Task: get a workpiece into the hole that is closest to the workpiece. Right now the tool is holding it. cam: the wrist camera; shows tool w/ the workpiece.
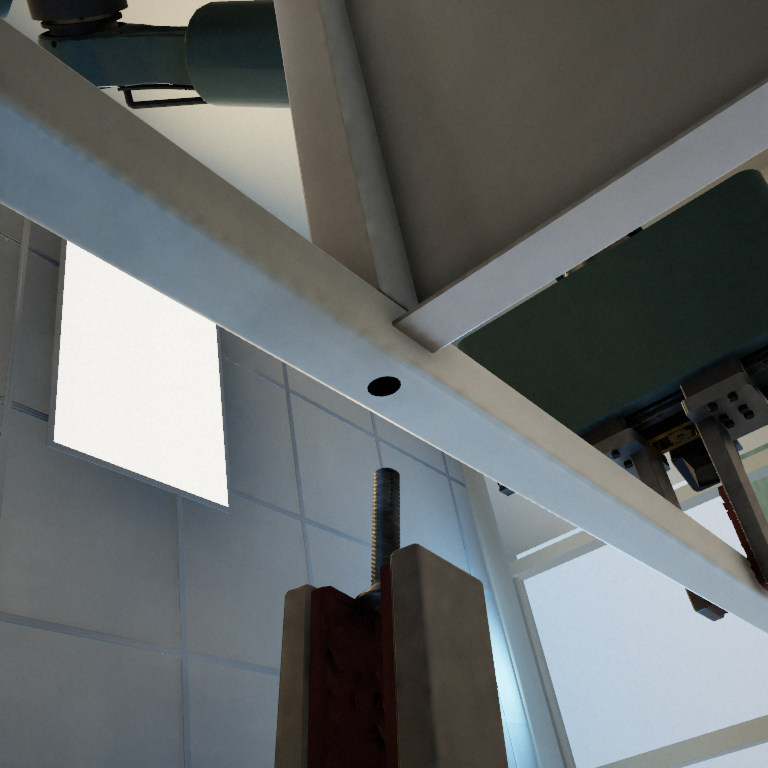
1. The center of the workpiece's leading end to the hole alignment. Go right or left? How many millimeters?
right, 3 mm
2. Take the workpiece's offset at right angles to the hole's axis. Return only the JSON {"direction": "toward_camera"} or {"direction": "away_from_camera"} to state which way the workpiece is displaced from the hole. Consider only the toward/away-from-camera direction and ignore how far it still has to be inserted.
{"direction": "away_from_camera"}
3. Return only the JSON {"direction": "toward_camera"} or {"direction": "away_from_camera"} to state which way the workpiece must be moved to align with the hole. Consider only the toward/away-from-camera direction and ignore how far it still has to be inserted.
{"direction": "toward_camera"}
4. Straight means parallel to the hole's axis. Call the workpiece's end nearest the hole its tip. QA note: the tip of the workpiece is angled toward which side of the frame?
Right
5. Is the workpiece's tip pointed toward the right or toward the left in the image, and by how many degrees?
Toward the right, 9°
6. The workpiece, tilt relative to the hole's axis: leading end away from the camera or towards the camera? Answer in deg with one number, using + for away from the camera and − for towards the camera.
+5
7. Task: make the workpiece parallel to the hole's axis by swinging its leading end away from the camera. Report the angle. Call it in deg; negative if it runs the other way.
-5
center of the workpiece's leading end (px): x=386, y=473
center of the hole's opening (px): x=384, y=386
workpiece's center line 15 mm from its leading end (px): x=385, y=547
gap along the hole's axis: 17 mm
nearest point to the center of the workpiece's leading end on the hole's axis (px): x=399, y=465
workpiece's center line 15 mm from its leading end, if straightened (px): x=400, y=550
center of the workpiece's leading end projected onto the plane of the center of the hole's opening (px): x=371, y=393
